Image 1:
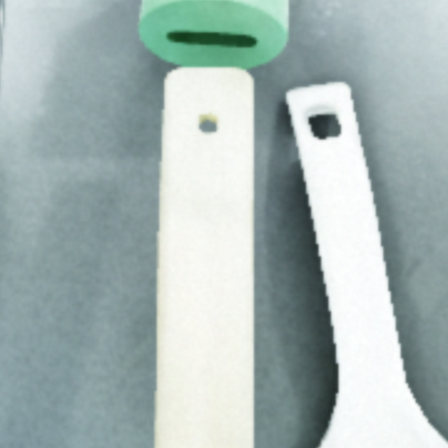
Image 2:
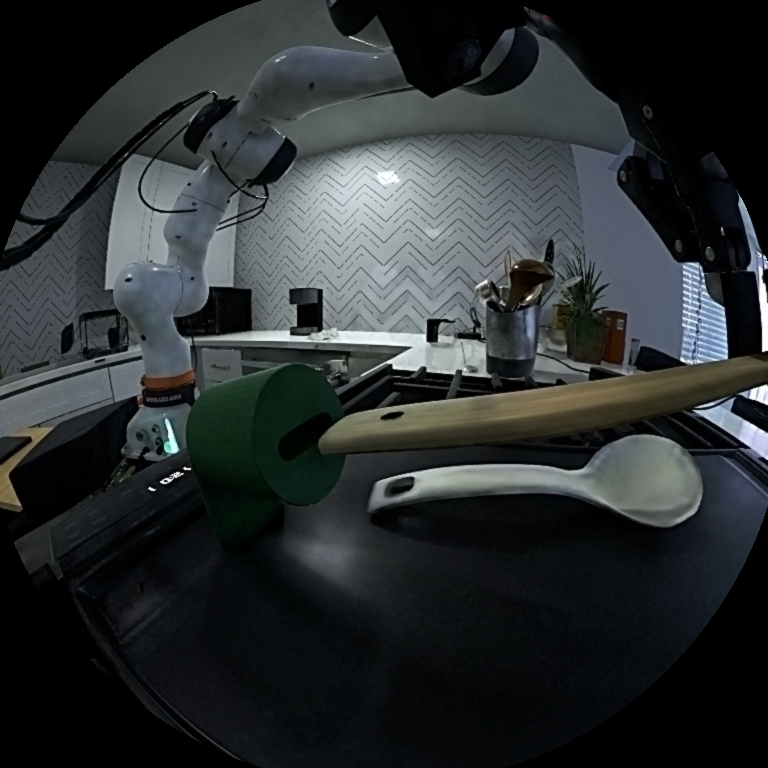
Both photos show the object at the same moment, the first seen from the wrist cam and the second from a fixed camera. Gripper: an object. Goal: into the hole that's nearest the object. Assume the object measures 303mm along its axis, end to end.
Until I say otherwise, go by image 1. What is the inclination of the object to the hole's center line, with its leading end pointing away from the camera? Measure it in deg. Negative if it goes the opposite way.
-1
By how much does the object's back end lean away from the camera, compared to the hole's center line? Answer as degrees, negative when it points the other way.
1
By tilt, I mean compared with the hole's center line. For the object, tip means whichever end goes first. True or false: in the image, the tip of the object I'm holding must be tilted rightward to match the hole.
True
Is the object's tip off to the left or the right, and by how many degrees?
The left, 4°
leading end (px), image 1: x=208, y=71
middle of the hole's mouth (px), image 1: x=211, y=38
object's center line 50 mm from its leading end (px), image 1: x=208, y=239
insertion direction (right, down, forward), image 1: [0.11, -0.91, 0.41]
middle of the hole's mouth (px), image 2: x=308, y=434
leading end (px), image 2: x=337, y=432
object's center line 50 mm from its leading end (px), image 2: x=515, y=411
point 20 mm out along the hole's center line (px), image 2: x=362, y=430
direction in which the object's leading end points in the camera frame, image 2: [-0.93, 0.15, 0.35]
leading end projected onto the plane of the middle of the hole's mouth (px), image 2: x=308, y=433
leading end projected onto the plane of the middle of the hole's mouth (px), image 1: x=211, y=38
